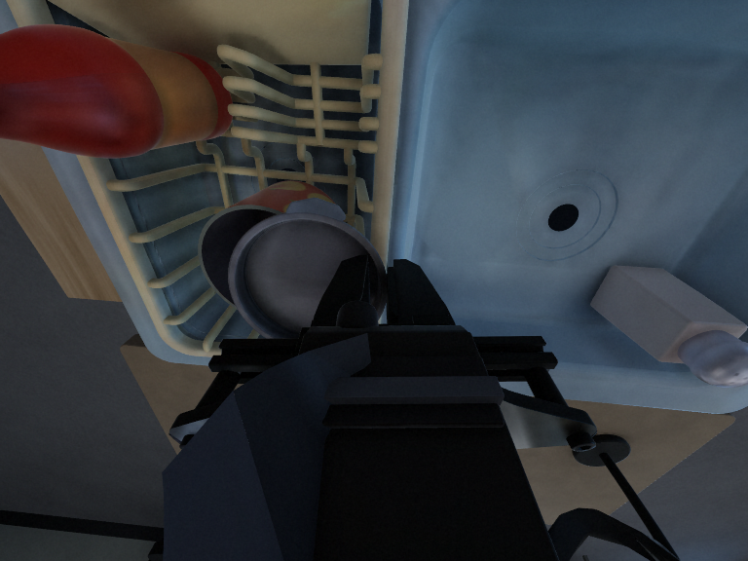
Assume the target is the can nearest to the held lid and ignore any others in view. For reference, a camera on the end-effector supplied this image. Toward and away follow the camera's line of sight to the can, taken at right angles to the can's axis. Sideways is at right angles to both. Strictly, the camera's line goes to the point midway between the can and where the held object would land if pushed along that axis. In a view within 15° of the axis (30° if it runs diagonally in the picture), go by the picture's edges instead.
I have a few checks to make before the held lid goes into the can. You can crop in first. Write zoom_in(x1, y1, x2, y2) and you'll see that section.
zoom_in(150, 100, 560, 510)
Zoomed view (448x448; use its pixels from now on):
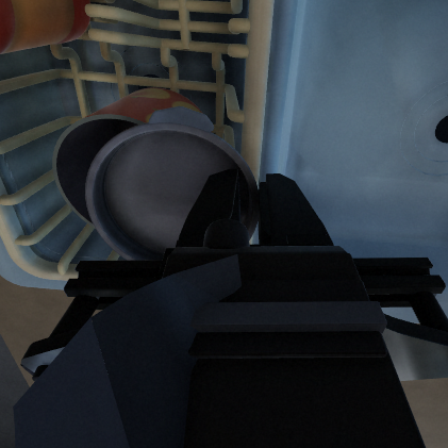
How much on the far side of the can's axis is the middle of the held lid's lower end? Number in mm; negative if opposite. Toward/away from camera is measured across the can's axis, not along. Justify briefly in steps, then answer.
Leading end at (178, 198), can at (125, 185)
Gap along the axis ≈ 9.8 mm
Pushed straight in, it lands at (183, 186)
Its miss has a component of 30.0 px toward the camera
Scale that way ≈ 1.88 px/mm
Offset = 30.0 / 1.88 = 16.0 mm
So: -16.0
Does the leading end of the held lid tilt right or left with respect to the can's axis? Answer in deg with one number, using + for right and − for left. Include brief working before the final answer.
Leading end at (178, 198)
10 mm back along its center line: (173, 210)
If it were straight, that would be at (171, 212)
The difference has a component of 0.8 px right
At about 2.69 px/mm, that's 0.8 / 2.69 = 0.3 mm
Its tail end leans asin(0.3 / 10) = 2° that way, so its leading end points left
So: -2
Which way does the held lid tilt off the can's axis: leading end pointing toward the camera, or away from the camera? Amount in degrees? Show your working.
Leading end at (178, 198)
10 mm back along its center line: (173, 210)
If it were straight, that would be at (171, 212)
The difference has a component of 2.7 px toward the camera
At about 2.15 px/mm, that's 2.7 / 2.15 = 1.3 mm
Its tail end leans asin(1.3 / 10) = 7° that way, so its leading end points away from the camera
So: Away, 7°
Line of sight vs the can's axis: 38°
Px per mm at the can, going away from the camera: 1.8
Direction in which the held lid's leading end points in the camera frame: [-0.03, -0.44, 0.90]
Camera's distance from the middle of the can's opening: 14.1 cm
